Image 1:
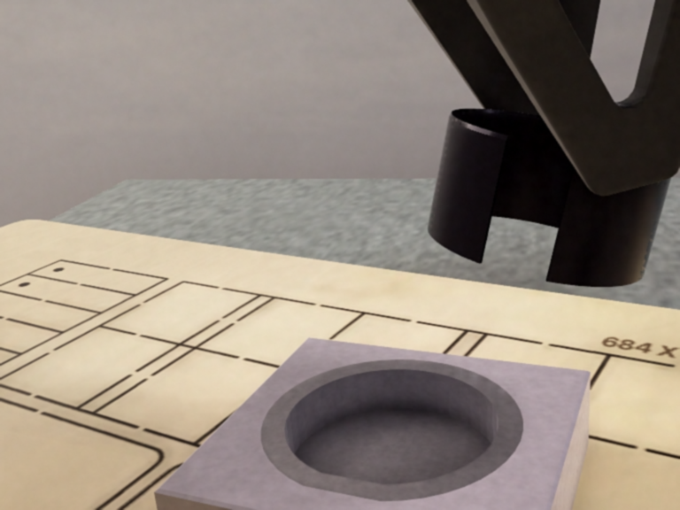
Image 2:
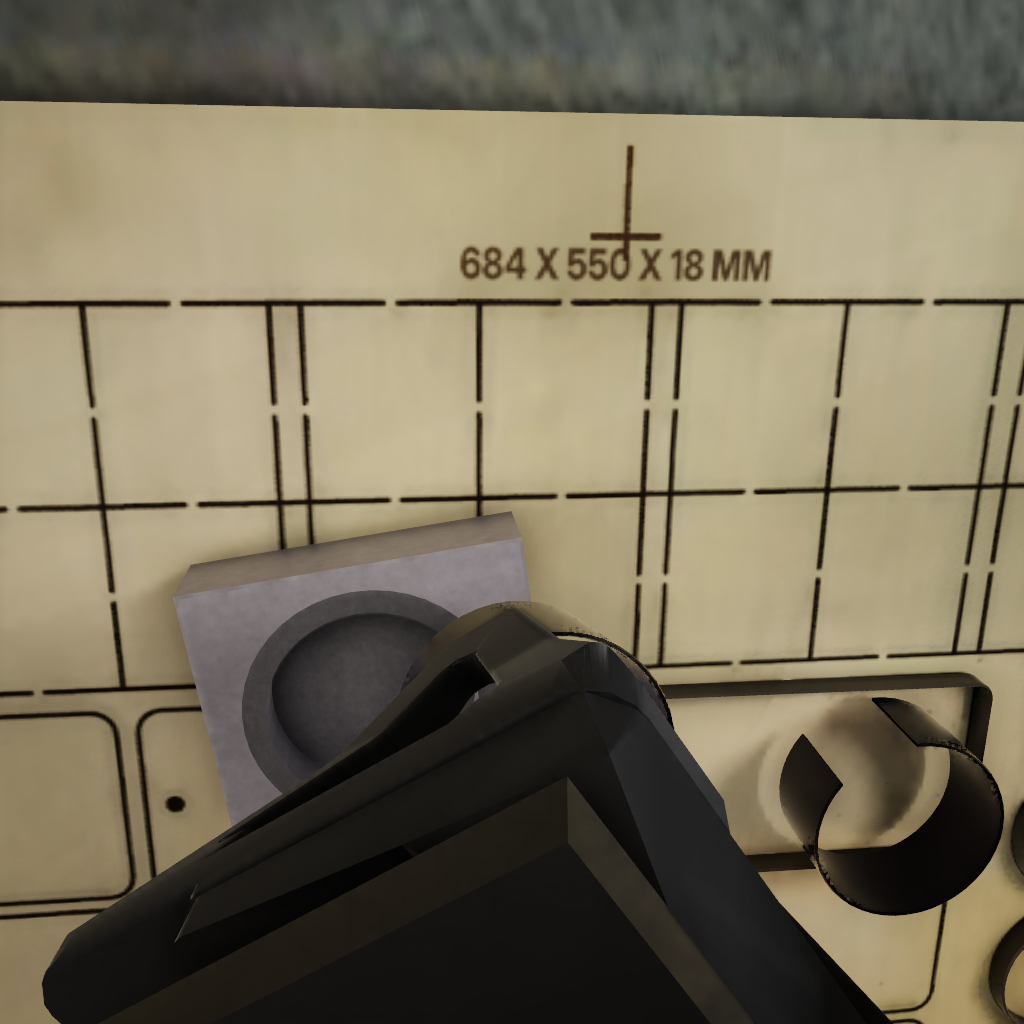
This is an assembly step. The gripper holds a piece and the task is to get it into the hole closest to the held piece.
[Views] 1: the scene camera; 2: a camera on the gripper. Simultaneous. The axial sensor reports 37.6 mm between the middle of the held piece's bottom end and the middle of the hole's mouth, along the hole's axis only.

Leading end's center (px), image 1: (533, 246)
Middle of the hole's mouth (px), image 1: (390, 420)
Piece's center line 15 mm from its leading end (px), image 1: (550, 175)
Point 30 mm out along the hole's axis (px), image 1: (382, 293)
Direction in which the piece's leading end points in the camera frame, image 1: [-0.15, 0.94, 0.31]
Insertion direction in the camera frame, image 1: [0.08, 0.94, 0.34]
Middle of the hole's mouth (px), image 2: (374, 711)
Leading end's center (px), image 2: (512, 716)
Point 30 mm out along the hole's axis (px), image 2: (371, 784)
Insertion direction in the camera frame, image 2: [-0.11, -0.28, 0.95]
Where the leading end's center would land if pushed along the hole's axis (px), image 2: (492, 635)
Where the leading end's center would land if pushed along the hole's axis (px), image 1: (532, 408)
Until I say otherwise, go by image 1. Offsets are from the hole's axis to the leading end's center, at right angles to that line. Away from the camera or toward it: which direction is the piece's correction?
Toward the camera.
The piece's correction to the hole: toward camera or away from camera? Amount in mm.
Toward camera, 4.5 mm.
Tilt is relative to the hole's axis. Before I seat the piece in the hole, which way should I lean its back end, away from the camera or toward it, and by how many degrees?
Toward the camera, by 3 degrees.
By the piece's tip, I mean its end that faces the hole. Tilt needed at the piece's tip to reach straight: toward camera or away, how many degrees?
Away, 3°
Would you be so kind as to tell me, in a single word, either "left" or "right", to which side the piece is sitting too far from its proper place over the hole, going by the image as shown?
right
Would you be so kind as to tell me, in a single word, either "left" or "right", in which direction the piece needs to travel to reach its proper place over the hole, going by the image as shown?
left
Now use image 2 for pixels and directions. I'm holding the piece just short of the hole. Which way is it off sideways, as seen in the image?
Right.
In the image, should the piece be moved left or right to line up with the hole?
Left
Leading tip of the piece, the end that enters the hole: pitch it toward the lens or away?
Toward the lens
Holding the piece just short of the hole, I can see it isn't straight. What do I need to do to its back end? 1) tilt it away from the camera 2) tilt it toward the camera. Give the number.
1
